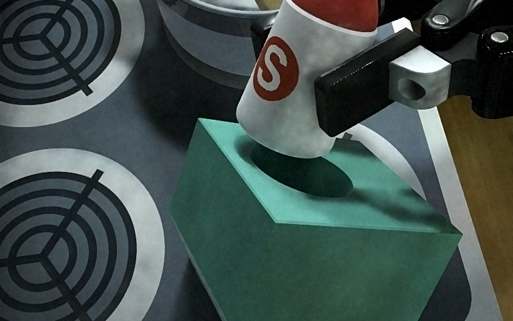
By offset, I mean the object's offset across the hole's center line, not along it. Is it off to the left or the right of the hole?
left

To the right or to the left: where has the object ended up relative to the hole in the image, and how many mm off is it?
To the left, 10.8 mm

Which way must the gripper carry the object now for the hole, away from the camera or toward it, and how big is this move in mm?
Toward the camera, 2.2 mm.

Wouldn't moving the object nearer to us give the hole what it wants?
Yes

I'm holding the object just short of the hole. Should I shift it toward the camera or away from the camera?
I should shift it toward the camera.

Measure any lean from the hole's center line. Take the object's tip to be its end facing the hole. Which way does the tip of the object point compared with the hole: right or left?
Left

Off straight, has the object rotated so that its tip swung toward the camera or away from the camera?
Away from the camera

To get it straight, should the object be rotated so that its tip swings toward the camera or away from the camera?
Toward the camera

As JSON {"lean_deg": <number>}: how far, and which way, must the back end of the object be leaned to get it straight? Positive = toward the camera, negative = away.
{"lean_deg": -6}
